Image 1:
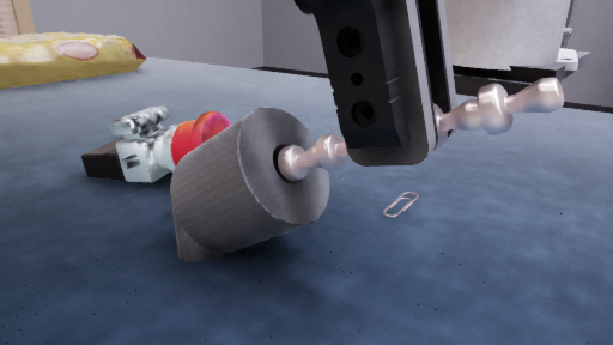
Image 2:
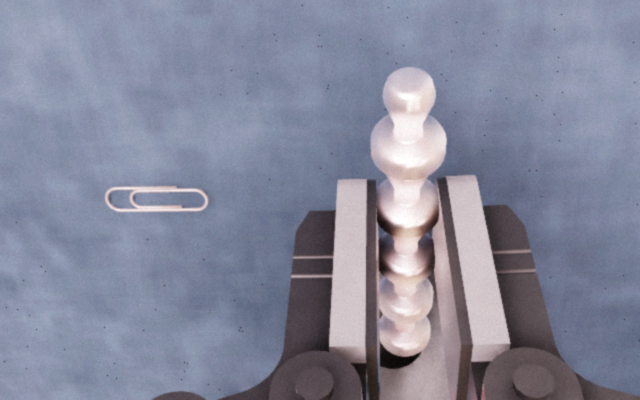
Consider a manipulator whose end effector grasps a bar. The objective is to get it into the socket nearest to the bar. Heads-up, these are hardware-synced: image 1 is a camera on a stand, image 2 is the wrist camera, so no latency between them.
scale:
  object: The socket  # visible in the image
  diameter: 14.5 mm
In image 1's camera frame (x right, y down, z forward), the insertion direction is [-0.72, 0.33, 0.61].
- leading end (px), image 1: [288, 164]
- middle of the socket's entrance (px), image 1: [288, 164]
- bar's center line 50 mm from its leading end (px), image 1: [431, 126]
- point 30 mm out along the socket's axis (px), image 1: [360, 129]
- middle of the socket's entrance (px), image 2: [392, 337]
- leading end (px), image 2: [404, 334]
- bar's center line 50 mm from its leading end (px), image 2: [406, 203]
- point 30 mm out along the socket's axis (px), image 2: [384, 290]
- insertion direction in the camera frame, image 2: [0.14, 0.47, 0.87]
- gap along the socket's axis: 2 mm
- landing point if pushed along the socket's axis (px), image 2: [404, 337]
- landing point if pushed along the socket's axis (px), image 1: [284, 166]

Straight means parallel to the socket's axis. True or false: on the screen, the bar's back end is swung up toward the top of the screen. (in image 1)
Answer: False

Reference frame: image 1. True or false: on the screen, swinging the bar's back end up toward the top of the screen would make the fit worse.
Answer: False

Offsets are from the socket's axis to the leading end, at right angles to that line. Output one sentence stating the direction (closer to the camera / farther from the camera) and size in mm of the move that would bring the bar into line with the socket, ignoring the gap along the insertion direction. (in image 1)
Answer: Move it 3 mm farther from the camera.

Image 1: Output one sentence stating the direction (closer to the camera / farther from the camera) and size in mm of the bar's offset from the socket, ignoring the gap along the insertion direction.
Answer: The bar is 3 mm closer to the camera.

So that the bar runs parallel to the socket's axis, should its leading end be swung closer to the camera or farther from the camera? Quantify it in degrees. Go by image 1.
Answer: closer, 3°

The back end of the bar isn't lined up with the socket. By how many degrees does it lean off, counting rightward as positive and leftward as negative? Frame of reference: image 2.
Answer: +4°

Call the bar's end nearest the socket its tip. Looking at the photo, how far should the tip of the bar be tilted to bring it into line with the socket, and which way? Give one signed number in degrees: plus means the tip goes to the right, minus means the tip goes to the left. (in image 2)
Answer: 4°
